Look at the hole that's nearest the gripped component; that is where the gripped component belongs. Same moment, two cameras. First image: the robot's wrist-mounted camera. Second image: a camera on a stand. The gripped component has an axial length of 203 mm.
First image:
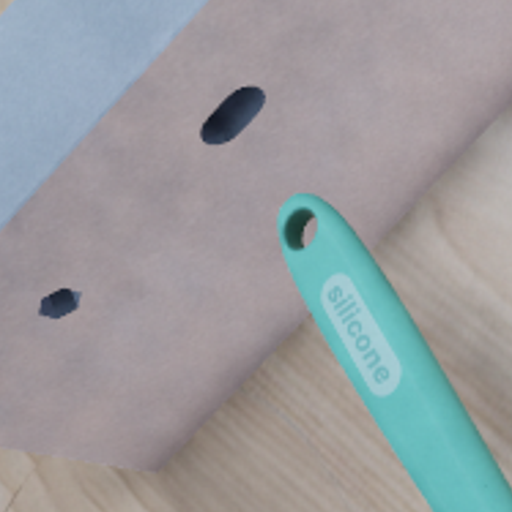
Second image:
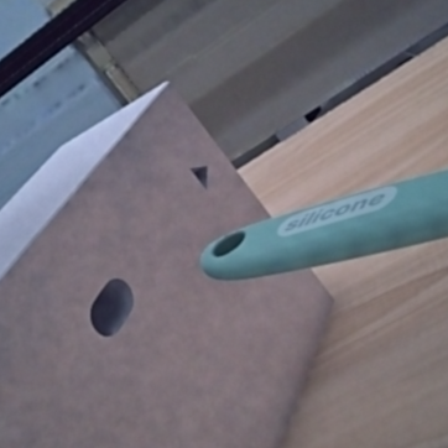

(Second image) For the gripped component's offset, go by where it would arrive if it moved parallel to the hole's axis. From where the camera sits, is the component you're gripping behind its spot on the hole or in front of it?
Behind
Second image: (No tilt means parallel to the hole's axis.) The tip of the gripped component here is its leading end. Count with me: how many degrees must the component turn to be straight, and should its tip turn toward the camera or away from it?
2 degrees, away from the camera.
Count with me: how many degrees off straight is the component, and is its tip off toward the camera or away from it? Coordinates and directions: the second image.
2 degrees, toward the camera.
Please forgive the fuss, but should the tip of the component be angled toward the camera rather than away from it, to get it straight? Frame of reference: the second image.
No
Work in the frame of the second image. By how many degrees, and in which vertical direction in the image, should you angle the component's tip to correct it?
6° down
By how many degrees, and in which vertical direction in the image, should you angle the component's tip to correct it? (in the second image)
6° down
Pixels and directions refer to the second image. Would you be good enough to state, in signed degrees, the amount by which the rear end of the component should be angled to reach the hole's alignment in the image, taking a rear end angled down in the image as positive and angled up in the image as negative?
-6°
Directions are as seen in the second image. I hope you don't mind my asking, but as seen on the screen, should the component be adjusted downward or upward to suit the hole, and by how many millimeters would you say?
Downward, 1.9 mm
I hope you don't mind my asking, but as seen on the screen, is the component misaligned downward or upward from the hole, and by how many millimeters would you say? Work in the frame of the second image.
Upward, 1.9 mm
